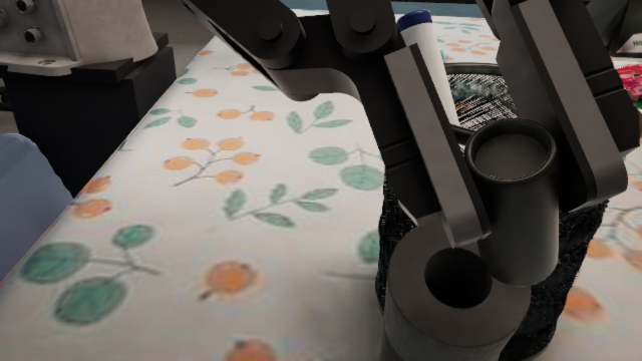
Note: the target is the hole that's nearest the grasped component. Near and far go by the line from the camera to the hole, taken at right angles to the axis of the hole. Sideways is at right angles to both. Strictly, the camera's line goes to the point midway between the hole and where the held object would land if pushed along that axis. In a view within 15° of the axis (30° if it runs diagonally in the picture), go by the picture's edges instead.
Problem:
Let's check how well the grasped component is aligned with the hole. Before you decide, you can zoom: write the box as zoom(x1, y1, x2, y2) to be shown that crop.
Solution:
zoom(300, 41, 620, 361)
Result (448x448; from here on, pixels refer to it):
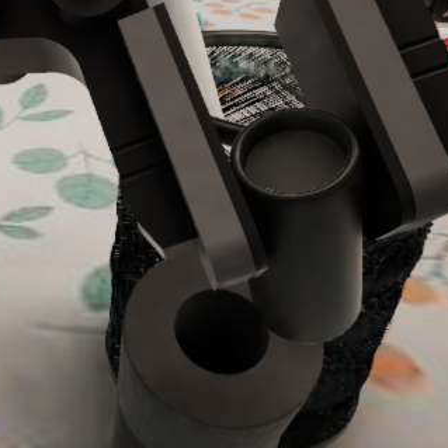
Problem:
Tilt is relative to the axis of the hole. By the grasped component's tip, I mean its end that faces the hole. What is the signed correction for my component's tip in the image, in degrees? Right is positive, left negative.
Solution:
-14°
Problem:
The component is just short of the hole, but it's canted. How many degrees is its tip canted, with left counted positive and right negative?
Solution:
-14°
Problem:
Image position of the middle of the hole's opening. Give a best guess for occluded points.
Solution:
(221, 330)
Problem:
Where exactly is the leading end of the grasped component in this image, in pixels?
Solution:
(305, 297)
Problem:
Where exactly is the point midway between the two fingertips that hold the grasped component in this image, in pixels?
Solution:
(300, 200)
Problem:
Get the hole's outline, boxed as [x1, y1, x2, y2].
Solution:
[174, 289, 269, 374]
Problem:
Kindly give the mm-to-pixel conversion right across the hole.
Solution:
5.4
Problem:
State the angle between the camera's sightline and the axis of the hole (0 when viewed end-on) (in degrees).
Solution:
27 degrees
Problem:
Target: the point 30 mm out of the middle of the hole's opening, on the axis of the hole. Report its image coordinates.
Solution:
(249, 248)
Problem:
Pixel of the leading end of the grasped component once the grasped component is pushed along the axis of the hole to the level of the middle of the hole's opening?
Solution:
(282, 340)
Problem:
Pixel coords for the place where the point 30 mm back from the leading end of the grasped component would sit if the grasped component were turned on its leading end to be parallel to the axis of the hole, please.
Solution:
(360, 192)
